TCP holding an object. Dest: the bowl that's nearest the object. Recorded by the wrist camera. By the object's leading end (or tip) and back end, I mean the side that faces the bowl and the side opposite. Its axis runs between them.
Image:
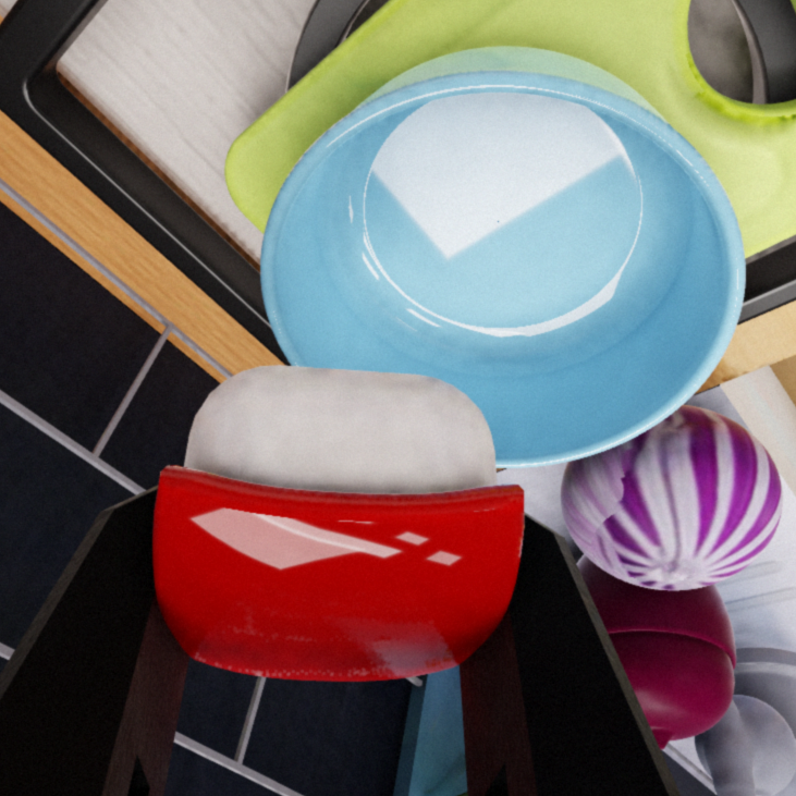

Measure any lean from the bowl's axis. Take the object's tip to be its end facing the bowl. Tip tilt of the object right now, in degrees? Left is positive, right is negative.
+9.2°
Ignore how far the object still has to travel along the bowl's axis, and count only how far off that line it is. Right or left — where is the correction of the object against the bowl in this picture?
Right
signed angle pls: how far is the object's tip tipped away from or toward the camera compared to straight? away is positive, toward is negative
-14.4°
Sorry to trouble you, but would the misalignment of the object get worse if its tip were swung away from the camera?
No
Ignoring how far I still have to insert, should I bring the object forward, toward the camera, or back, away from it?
I should bring it forward.
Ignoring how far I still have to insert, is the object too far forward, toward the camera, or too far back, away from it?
It's too far back.
